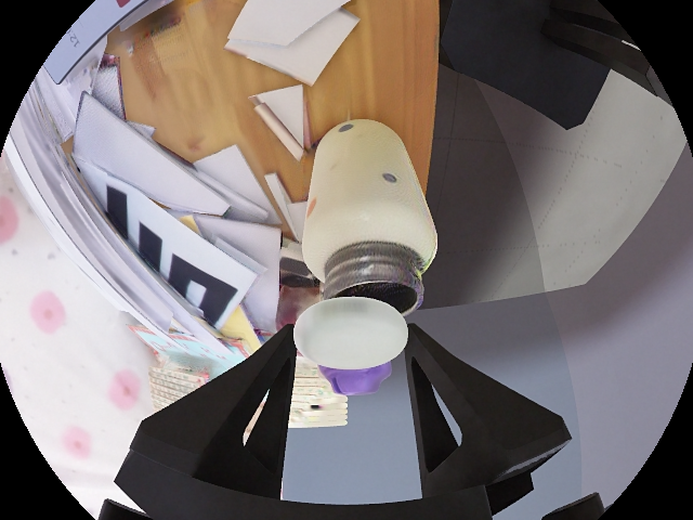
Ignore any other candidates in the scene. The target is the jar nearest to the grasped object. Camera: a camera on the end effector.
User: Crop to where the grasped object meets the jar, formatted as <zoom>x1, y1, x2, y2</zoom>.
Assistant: <zoom>260, 190, 540, 470</zoom>
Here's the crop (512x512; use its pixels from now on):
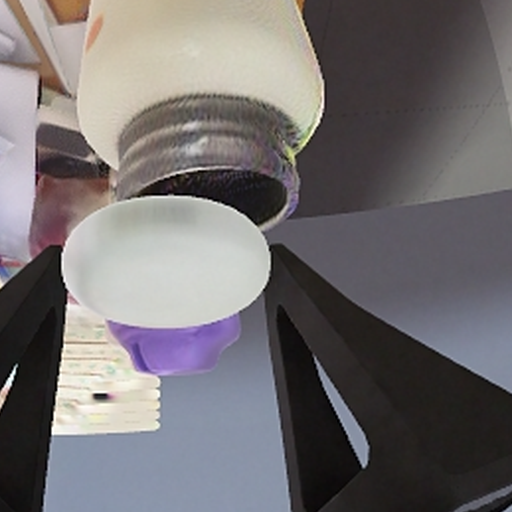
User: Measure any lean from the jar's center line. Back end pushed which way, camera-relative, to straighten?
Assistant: Away from the camera.
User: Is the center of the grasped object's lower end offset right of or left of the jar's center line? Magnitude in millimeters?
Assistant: left, 11.8 mm
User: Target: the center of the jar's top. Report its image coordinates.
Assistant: [210, 210]
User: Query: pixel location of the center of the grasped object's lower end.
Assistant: [165, 245]
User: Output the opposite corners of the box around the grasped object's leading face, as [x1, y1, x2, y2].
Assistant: [74, 190, 255, 284]
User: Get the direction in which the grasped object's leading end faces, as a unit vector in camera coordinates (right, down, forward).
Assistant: [0.00, -0.70, 0.72]
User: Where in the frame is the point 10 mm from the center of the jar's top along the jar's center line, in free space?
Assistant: [212, 245]
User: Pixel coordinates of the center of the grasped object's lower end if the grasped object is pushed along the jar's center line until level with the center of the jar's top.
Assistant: [164, 211]
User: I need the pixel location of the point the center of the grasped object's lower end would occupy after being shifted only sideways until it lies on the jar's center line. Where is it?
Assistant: [212, 244]
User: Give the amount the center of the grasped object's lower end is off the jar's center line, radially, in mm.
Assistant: 11.9 mm
